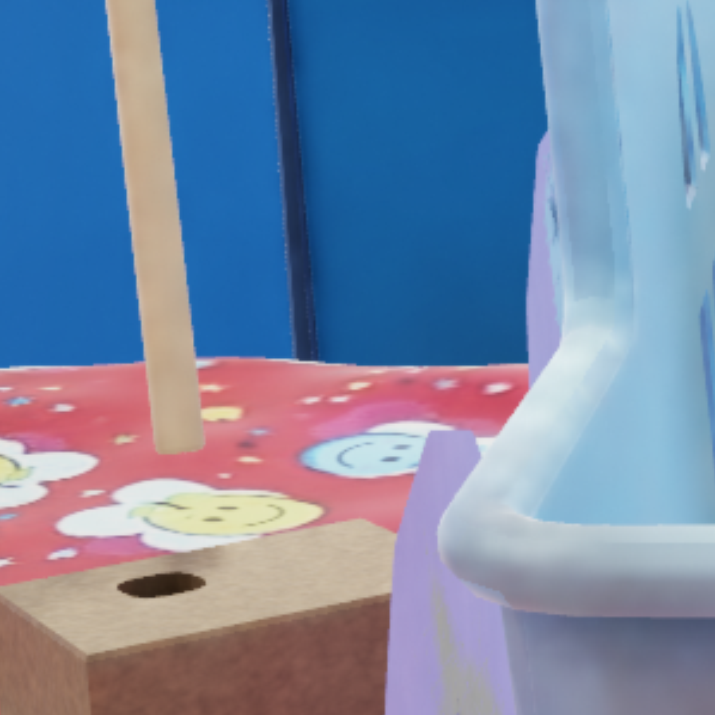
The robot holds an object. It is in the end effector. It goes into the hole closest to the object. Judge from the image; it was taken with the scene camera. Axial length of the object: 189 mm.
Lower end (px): (180, 452)
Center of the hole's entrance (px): (161, 585)
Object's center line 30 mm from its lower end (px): (147, 153)
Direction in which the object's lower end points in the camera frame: [0.12, 0.99, -0.11]
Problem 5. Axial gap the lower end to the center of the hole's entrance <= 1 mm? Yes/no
No
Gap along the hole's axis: 11 mm
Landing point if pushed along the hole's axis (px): (189, 565)
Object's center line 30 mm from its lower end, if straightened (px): (157, 151)
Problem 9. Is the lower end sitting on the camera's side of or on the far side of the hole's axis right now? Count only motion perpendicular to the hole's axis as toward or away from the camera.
Far side
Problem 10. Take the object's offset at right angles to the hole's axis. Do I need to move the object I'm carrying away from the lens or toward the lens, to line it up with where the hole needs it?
I need to move it toward the lens.
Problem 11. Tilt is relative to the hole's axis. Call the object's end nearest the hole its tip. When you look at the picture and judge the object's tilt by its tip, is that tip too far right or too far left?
The tip is too far right.
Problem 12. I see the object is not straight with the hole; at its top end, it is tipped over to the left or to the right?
It is tipped to the left.
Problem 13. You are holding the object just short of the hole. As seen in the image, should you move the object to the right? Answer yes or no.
No
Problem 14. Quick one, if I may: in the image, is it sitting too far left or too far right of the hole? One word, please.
right
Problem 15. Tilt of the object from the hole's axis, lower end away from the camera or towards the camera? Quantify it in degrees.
Towards, 12.7 deg
